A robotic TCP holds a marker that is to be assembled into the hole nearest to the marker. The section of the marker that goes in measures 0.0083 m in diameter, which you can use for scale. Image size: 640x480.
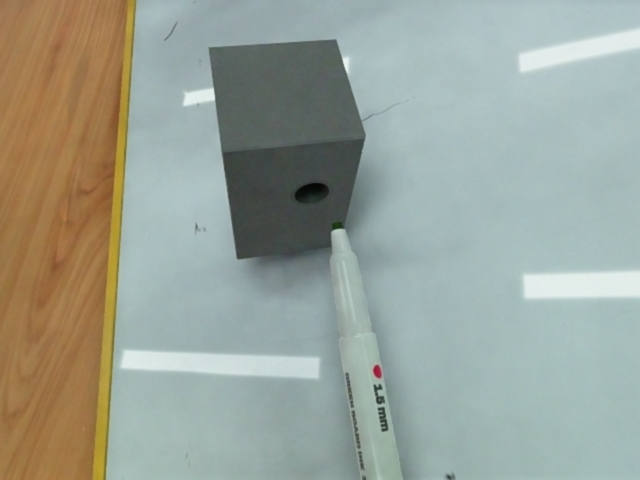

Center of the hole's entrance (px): (311, 193)
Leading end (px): (336, 223)
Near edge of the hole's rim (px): (309, 183)
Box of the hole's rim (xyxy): [294, 182, 329, 203]
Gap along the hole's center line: 14 mm
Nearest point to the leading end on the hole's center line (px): (320, 231)
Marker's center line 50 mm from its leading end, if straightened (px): (380, 400)
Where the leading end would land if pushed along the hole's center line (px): (327, 185)
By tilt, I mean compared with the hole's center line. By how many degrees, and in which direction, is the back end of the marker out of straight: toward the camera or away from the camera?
7°, away from the camera
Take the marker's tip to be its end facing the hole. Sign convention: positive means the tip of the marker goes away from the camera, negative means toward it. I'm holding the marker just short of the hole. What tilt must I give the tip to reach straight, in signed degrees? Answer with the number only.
7
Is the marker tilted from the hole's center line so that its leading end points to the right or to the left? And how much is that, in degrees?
Right, 3 degrees
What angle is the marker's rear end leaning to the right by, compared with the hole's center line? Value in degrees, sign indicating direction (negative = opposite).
-3
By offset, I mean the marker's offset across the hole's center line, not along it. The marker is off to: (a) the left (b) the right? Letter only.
b
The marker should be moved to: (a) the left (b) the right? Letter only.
a
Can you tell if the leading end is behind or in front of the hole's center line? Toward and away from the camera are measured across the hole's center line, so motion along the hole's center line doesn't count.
In front
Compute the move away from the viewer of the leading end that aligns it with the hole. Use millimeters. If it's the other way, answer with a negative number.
2
